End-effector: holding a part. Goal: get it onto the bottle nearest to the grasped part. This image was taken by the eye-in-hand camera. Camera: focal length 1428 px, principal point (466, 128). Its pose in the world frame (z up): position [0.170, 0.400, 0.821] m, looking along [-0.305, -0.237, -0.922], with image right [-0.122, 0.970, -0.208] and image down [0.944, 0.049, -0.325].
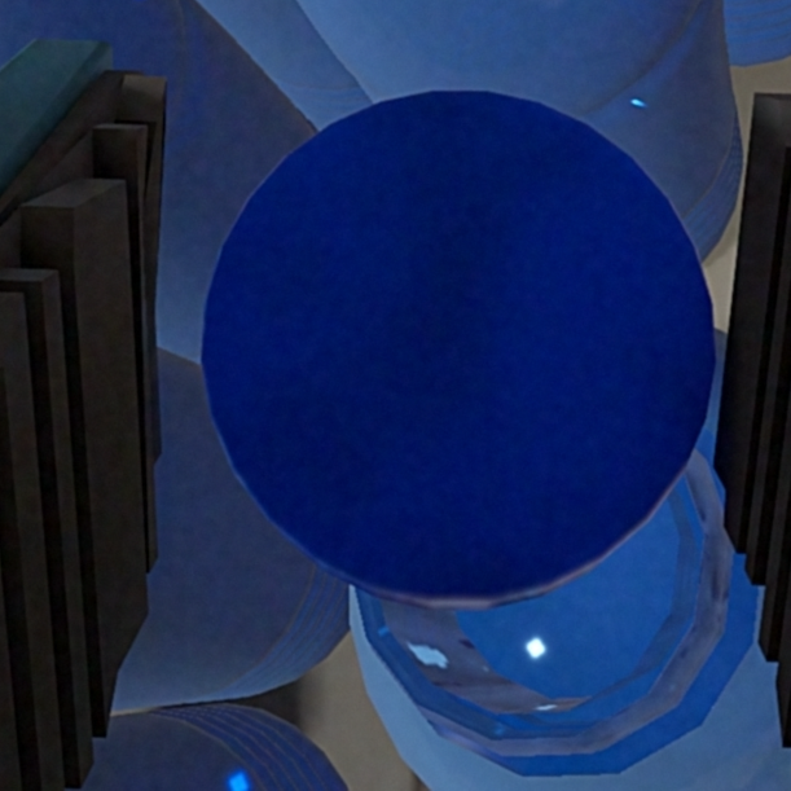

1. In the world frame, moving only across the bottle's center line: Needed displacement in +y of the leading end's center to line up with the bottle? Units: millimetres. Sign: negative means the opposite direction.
3.2
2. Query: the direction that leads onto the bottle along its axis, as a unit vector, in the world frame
[0.00, 0.00, -1.00]
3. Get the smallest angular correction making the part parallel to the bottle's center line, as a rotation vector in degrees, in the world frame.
[13, 1, 0]
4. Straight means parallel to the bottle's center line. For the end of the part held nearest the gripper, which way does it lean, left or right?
right
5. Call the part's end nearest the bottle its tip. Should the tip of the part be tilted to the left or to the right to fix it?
The tip should be tilted to the right.
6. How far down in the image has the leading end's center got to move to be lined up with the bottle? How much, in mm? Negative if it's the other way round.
10.2
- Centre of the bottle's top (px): (521, 545)
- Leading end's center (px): (457, 366)
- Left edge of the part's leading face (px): (223, 366)
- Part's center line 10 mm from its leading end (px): (458, 337)
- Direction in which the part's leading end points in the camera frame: [-0.01, 0.32, 0.95]
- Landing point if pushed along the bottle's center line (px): (491, 393)
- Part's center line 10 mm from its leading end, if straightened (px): (419, 335)
